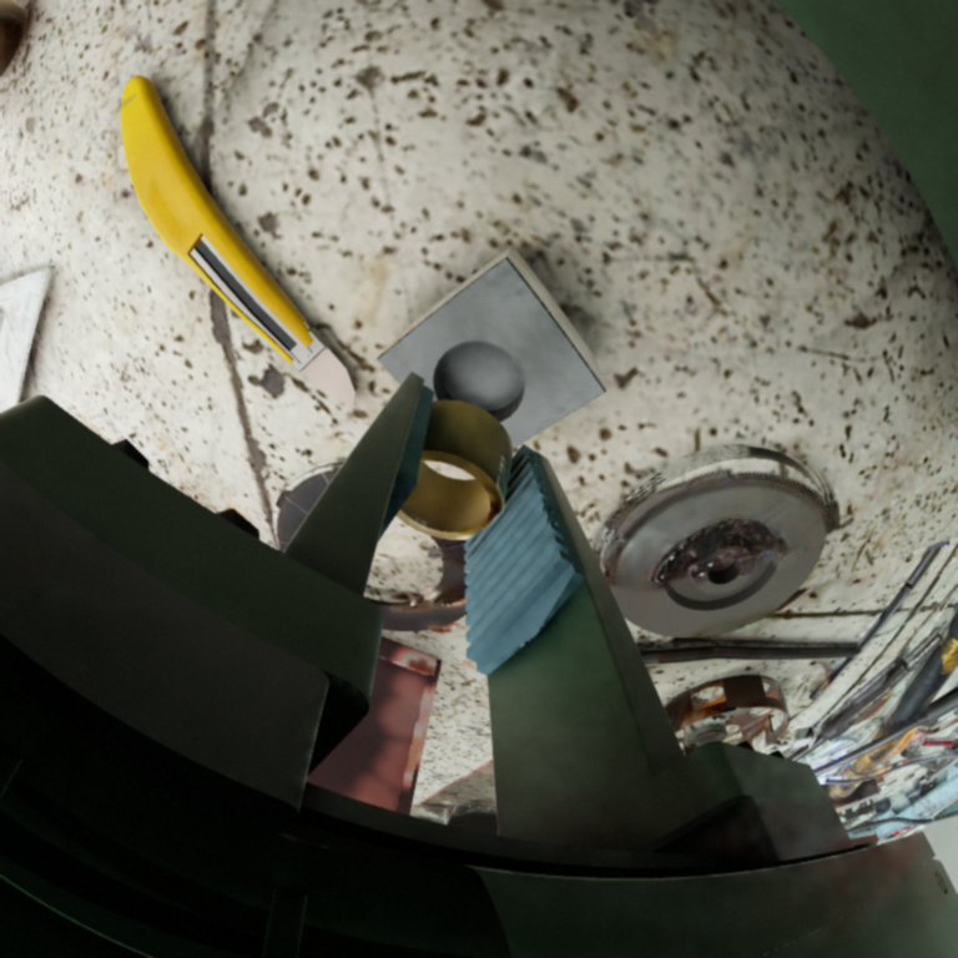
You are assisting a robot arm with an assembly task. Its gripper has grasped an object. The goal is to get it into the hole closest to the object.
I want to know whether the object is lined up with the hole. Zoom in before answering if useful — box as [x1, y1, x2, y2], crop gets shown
[310, 260, 590, 540]
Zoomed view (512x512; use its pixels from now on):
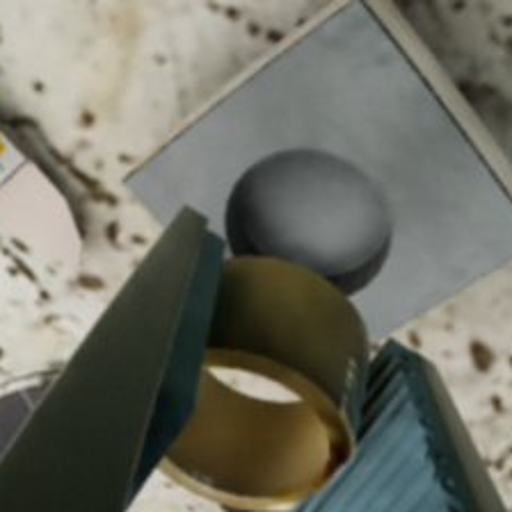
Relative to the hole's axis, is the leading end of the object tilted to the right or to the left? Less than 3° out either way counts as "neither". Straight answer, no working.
neither
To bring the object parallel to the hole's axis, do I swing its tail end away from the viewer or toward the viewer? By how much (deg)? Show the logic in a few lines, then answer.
Leading end at (268, 341)
10 mm back along its center line: (251, 395)
If it were straight, that would be at (254, 384)
The difference has a component of 12.1 px away from the viewer
At about 7.04 px/mm, that's 12.1 / 7.04 = 1.7 mm
Its tail end leans asin(1.7 / 10) = 10° that way, so its leading end points toward the viewer
So: 10° toward
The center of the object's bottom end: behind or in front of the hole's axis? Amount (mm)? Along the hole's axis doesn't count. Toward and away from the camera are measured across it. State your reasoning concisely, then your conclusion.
Leading end at (268, 341), hole at (307, 228)
Gap along the axis ≈ 36.6 mm
Pushed straight in, it lands at (303, 229)
Its miss has a component of 1.9 px away from the viewer
Scale that way ≈ 5.62 px/mm
Offset = 1.9 / 5.62 = 0.3 mm
So: 0.3 mm behind
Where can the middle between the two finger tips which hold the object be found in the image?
(259, 366)
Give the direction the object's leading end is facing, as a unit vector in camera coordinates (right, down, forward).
[0.17, -0.68, 0.71]
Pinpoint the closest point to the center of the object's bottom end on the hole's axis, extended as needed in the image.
(273, 340)
